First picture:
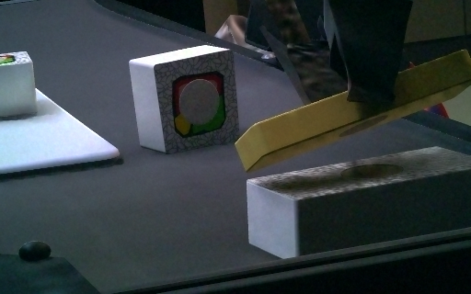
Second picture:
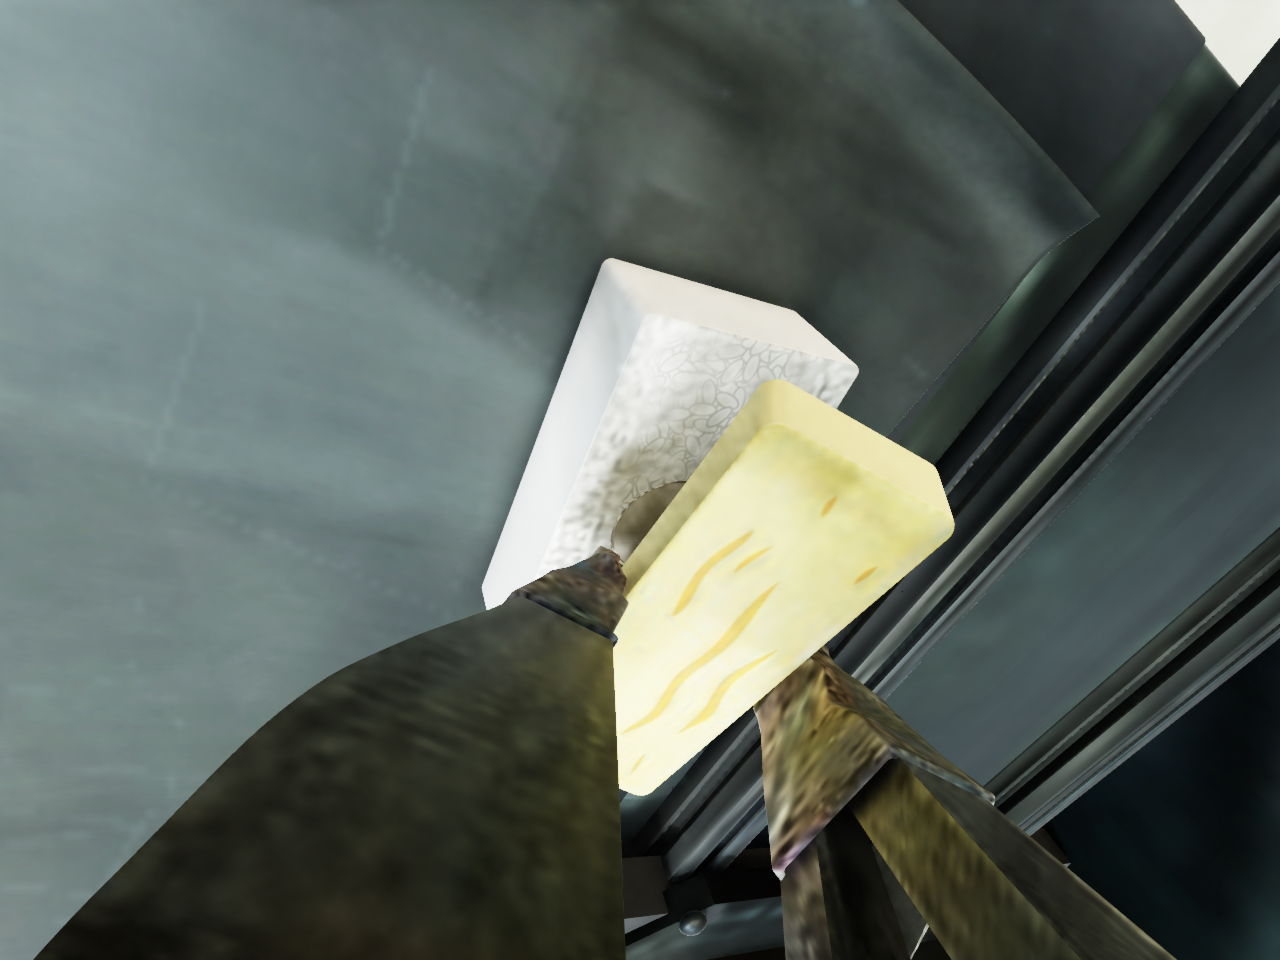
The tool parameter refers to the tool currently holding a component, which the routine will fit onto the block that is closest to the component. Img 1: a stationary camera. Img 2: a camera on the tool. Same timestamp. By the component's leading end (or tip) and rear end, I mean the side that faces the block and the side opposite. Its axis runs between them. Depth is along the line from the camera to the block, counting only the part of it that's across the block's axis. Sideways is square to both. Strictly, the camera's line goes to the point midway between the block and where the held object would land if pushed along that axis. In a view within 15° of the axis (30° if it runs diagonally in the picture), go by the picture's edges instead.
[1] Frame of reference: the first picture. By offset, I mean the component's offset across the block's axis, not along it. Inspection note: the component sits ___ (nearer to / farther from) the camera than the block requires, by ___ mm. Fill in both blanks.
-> Nearer to, 0.9 mm

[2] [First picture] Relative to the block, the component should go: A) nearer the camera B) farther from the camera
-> B

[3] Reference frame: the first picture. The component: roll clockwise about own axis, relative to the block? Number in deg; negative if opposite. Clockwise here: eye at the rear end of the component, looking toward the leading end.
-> 5

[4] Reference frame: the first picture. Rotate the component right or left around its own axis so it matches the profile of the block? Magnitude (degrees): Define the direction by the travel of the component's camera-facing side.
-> Right, 5 degrees

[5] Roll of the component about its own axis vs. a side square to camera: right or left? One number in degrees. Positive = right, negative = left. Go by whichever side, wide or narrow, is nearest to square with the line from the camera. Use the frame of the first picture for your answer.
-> 21

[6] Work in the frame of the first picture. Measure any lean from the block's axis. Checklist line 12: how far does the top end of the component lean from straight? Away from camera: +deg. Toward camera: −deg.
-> 18°

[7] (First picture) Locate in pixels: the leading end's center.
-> x=363, y=126

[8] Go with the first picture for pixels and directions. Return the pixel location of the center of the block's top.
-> x=370, y=171

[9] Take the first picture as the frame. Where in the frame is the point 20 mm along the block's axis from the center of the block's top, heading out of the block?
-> x=366, y=108

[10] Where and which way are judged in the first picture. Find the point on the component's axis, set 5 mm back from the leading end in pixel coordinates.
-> x=357, y=111

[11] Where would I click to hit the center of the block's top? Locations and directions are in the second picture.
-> x=667, y=530

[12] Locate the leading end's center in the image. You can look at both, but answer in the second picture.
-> x=696, y=602

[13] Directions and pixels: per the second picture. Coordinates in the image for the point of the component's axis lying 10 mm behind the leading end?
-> x=690, y=656

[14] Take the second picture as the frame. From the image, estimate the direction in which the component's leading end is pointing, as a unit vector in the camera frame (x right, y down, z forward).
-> [0.15, -0.60, 0.79]

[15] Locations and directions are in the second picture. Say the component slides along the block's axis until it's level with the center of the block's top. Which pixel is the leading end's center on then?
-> x=664, y=538

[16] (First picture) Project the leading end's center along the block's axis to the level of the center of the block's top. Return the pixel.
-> x=366, y=172

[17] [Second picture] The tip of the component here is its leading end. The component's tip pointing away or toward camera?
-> away
